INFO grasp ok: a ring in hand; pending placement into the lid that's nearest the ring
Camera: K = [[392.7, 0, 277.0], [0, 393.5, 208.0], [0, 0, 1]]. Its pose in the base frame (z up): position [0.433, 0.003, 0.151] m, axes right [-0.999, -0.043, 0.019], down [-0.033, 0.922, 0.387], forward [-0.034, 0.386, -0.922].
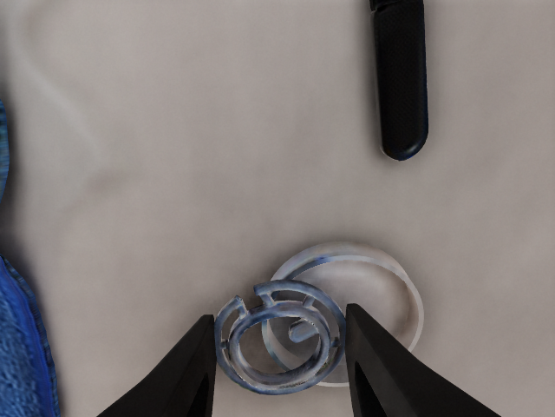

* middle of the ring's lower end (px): (277, 337)
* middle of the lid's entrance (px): (342, 326)
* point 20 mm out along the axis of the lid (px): (356, 380)
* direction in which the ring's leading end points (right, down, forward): [-0.01, -0.38, 0.93]
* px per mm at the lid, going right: 3.4
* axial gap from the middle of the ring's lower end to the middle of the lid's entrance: 3.1 mm
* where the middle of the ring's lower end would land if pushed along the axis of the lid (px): (277, 329)
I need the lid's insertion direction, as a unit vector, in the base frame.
[0.00, 0.00, -1.00]
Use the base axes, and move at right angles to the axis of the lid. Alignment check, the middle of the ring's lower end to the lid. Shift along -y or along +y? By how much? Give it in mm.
-y, 1.9 mm
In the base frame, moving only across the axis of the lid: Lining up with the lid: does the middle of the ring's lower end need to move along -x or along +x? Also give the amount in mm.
-x, 19.1 mm
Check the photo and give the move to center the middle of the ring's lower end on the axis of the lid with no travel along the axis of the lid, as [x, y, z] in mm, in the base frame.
[-19.1, -1.9, 0.0]
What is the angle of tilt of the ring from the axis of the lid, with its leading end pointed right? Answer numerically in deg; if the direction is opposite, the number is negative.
0
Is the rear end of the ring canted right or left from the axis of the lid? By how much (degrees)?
0°
